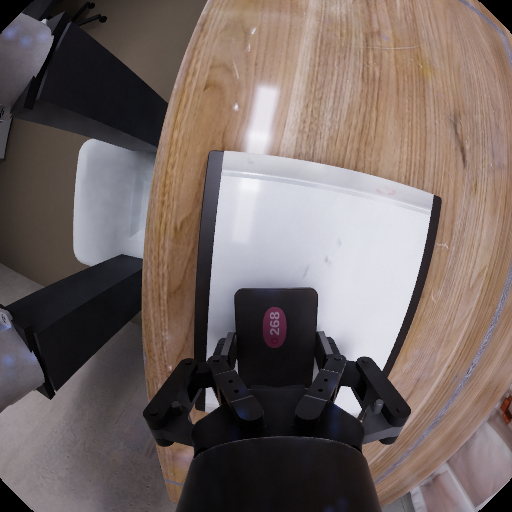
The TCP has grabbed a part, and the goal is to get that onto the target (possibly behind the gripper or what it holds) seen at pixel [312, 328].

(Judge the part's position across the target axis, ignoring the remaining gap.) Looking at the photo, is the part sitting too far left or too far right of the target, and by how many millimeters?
Too far left, 34.0 mm
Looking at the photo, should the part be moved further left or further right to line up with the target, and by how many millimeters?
Further right, 34.0 mm
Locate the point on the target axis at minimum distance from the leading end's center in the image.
[316, 337]
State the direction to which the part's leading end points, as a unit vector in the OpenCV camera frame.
[0.06, -0.10, 0.99]
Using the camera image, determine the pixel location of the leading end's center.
[276, 342]
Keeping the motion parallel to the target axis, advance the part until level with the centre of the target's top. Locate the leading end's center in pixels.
[275, 333]
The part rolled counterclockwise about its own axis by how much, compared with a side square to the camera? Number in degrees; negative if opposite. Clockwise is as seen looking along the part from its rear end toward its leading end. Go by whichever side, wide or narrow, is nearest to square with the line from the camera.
-2.8
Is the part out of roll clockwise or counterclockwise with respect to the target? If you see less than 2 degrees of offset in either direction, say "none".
counterclockwise
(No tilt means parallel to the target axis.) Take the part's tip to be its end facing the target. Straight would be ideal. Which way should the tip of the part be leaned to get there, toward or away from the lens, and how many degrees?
Toward the lens, 7.3°
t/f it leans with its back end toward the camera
true
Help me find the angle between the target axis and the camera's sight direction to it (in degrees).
32.5 degrees
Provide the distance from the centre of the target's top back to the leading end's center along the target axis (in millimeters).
16.1 mm
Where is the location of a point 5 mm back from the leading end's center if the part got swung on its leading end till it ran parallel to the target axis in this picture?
[276, 346]
